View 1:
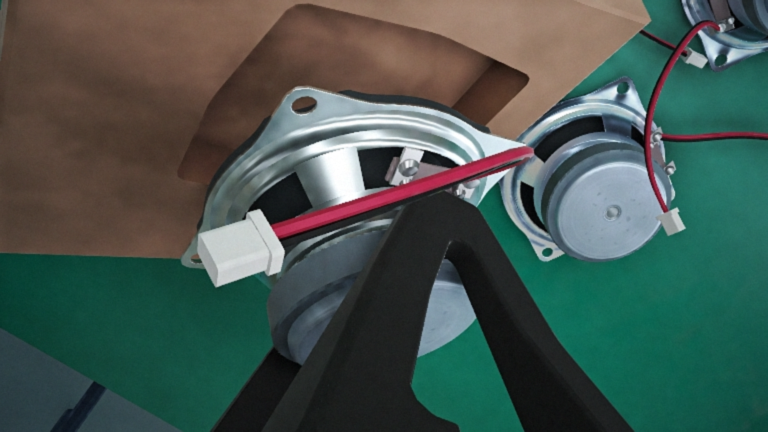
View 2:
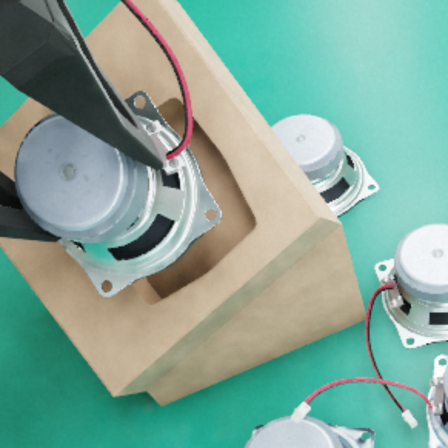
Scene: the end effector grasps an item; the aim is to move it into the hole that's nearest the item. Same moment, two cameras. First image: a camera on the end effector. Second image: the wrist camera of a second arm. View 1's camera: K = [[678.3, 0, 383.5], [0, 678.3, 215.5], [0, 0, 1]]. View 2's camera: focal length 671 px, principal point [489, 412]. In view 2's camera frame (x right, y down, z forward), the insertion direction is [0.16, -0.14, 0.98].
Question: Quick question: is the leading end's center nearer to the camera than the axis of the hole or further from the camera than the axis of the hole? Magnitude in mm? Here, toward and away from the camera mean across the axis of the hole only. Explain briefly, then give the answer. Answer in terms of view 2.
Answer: View 2: leading end at [127, 197], hole at [162, 203]
View 1: leading end at [350, 195], hole at [350, 128]
Let g be the gap along the axis, d the offset away from view 2's camera, and s the offset downward in view 2
s ≈ 0.8 mm
In view 2 it looks 12.8 mm out along the axis: 0.57 g + 0.82 d = 12.8
In view 1 it looks 15.1 mm out along the axis: 0.84 g + 0.04 d + 0.55 s = 15.1
Solving: g = 17.3 mm, d = 3.6 mm
Answer: 3.6 mm further
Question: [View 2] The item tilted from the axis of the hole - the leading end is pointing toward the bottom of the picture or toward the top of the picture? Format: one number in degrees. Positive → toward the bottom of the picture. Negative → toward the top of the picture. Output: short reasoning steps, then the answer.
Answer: Leading end at [127, 197]
50 mm back along its center line: [38, 159]
If it were straight, that would be at [27, 172]
The difference has a component of 15.6 px toward the top of the picture
At about 3.03 px/mm, that's 15.6 / 3.03 = 5.1 mm
Its tail end leans asin(5.1 / 50) = 6° that way, so its leading end points toward the bottom of the picture
Answer: 6
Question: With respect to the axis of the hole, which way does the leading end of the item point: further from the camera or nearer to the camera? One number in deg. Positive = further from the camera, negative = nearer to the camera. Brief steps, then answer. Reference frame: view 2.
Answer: If it were straight, the item would be seen about 37° from end-on
It's seen about 34° from end-on
Its tail end leans 37 - 34 = 3° nearer to the camera, so its leading end points further from the camera
Answer: 3
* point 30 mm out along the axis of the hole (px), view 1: [374, 239]
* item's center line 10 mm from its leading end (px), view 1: [359, 231]
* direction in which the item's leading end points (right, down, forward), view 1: [-0.25, -0.82, 0.52]
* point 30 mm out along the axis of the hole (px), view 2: [114, 191]
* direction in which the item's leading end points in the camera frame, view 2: [0.07, -0.06, 1.00]
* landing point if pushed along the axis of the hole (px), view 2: [155, 204]
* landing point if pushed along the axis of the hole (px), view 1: [337, 134]
